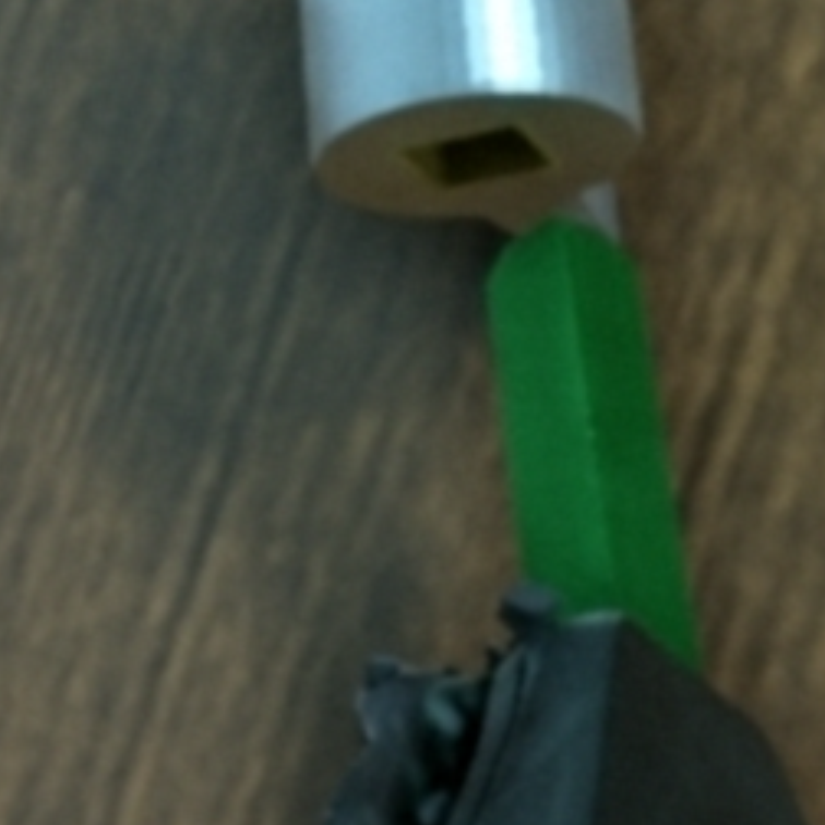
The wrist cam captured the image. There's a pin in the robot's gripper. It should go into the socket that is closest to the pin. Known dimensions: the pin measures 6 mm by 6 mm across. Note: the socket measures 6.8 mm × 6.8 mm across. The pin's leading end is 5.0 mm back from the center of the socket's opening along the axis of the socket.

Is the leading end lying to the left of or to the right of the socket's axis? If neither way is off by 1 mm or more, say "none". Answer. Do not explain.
Right
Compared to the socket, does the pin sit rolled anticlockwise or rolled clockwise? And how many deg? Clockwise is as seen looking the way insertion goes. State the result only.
Anticlockwise, 28°
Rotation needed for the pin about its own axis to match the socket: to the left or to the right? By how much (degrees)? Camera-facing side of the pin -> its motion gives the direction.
Right, 28°
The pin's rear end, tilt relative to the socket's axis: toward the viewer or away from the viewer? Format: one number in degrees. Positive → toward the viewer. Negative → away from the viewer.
10
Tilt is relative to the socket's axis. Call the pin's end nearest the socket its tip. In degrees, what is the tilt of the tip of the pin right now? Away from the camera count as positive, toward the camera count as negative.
+10°
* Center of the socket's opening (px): (477, 158)
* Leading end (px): (555, 235)
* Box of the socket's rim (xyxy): [397, 124, 555, 190]
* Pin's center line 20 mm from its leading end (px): (604, 579)
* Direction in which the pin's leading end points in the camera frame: [-0.08, -0.86, 0.50]
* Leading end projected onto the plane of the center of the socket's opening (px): (546, 149)
